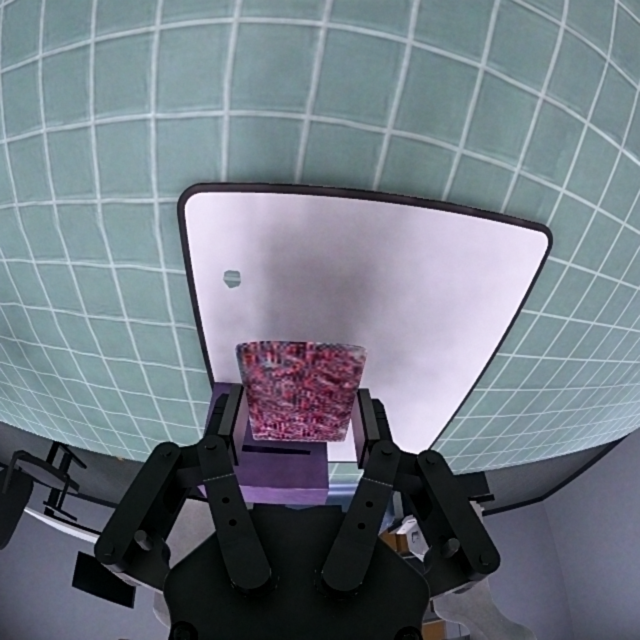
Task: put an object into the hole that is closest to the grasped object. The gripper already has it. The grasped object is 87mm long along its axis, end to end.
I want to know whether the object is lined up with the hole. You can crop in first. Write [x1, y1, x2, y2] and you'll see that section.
[210, 230, 500, 520]
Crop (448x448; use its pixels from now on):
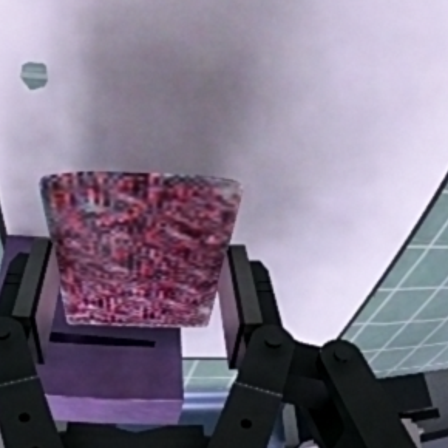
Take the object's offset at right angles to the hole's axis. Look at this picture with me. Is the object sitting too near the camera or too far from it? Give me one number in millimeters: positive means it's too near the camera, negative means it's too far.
+4.1 mm
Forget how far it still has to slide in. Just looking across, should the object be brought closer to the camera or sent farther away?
farther away
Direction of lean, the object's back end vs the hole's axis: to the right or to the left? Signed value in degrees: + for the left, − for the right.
1
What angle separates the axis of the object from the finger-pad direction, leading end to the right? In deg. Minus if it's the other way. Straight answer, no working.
0
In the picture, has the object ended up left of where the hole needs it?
No
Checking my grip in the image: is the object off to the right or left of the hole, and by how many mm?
Right, 21.9 mm
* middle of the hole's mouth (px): (86, 339)
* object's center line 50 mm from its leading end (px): (139, 254)
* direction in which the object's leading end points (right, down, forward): [-0.06, 0.76, 0.65]
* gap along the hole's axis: 19.2 mm
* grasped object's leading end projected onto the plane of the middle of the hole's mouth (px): (136, 345)
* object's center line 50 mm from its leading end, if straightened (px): (141, 254)
